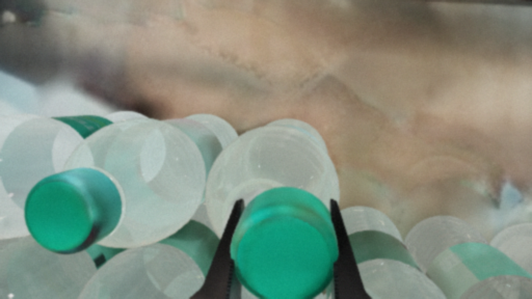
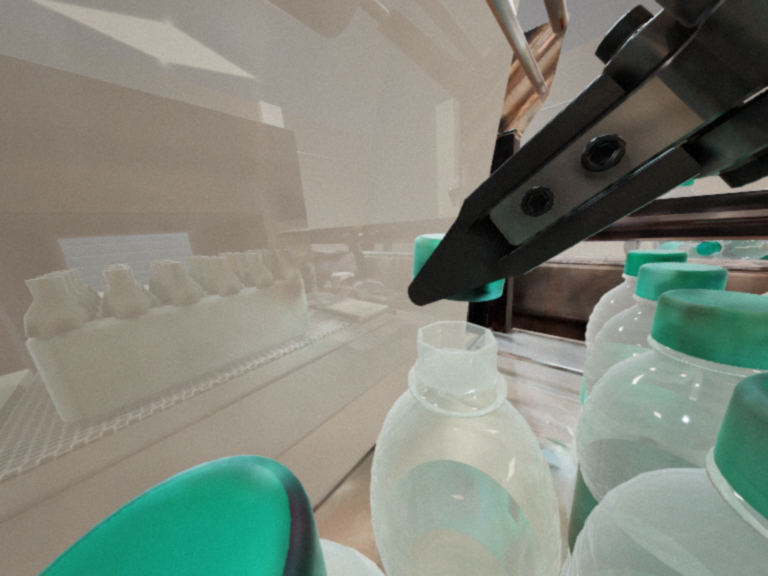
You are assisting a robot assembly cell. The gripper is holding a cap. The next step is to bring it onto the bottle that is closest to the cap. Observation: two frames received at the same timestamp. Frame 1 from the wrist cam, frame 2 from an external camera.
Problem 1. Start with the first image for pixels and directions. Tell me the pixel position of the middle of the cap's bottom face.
(286, 232)
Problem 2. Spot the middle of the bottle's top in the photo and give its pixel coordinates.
(255, 231)
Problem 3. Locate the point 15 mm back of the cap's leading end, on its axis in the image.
(283, 255)
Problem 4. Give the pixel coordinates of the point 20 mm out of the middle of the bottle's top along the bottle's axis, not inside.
(247, 251)
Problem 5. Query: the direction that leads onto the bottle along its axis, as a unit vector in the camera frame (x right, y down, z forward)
[0.11, -0.11, 0.99]
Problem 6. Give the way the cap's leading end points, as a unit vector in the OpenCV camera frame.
[0.10, -0.23, 0.97]
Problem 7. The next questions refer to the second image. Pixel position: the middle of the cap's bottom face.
(454, 287)
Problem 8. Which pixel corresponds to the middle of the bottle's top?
(454, 335)
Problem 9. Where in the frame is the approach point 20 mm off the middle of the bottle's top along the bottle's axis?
(454, 274)
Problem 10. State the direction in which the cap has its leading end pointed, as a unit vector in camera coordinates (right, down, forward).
[-0.02, 0.95, 0.30]
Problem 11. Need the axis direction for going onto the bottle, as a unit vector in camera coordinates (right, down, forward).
[0.08, 0.97, 0.24]
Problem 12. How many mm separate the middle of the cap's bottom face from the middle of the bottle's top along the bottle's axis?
13 mm
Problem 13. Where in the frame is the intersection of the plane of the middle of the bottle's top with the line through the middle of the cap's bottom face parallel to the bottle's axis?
(455, 320)
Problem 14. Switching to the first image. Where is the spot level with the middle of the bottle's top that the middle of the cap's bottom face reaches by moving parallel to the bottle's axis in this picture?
(288, 220)
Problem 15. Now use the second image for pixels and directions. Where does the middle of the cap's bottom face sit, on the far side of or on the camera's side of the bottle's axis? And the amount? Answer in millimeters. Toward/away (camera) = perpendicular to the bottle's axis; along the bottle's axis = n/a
Far side, 12 mm
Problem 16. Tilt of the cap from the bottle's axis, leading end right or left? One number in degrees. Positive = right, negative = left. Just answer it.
-6.6
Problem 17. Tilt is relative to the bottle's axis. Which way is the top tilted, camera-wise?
Toward the camera.
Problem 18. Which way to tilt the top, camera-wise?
Away from the camera.
